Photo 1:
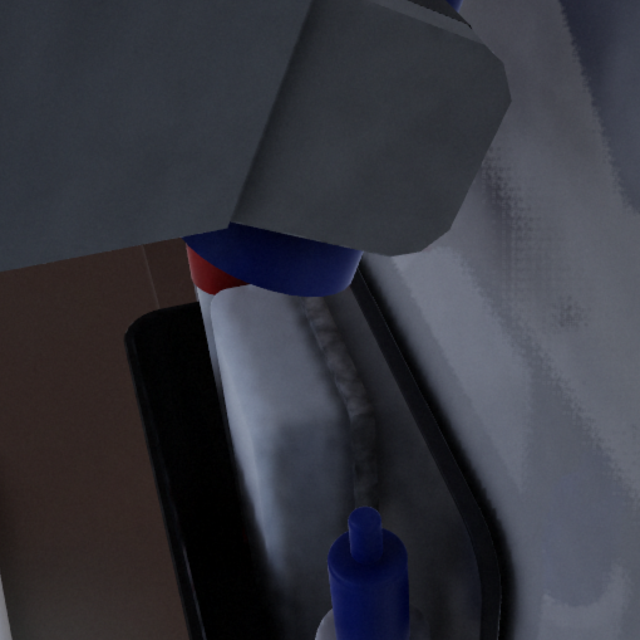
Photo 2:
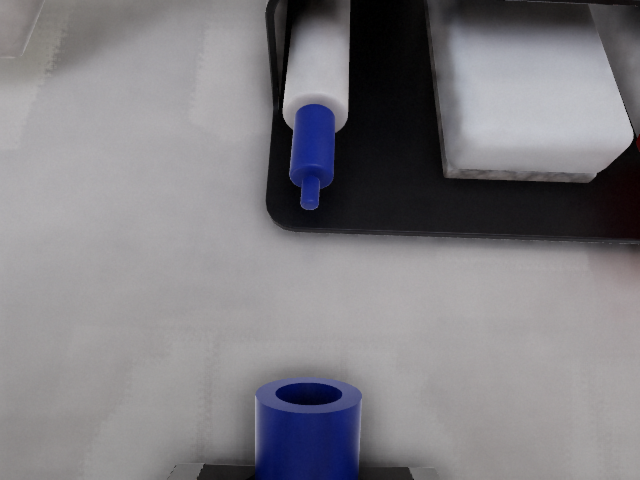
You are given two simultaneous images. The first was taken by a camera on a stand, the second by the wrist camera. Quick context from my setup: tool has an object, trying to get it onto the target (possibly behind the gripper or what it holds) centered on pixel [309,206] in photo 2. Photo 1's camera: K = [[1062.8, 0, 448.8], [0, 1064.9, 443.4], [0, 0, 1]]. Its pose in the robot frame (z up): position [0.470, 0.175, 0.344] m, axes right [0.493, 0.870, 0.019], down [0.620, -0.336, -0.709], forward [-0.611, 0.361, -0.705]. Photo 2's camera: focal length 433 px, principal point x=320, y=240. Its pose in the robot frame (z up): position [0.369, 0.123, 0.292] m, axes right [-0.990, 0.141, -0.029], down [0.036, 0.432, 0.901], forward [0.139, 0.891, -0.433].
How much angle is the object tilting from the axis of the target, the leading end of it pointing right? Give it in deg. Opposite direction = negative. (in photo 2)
-1

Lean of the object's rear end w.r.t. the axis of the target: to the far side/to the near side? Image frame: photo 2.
far side

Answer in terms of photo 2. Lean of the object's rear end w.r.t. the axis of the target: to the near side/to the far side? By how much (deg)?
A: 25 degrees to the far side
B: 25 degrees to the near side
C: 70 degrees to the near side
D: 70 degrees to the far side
A

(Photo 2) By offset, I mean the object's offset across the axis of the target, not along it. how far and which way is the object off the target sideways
1.5 mm right

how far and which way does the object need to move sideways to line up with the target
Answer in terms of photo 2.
1.5 mm left

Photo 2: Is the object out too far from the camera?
No

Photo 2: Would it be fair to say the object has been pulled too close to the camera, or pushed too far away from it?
pulled
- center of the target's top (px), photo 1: x=364, y=515
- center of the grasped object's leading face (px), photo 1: x=265, y=241
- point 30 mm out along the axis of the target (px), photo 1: x=354, y=336
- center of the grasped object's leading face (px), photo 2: x=308, y=393
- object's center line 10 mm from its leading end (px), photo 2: x=307, y=449
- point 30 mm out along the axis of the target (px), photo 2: x=303, y=331
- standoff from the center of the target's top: 43.1 mm
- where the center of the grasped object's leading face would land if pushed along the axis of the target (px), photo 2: x=316, y=188
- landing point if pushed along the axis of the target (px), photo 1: x=299, y=523

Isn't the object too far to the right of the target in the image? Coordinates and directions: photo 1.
No

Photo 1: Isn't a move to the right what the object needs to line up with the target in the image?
Yes
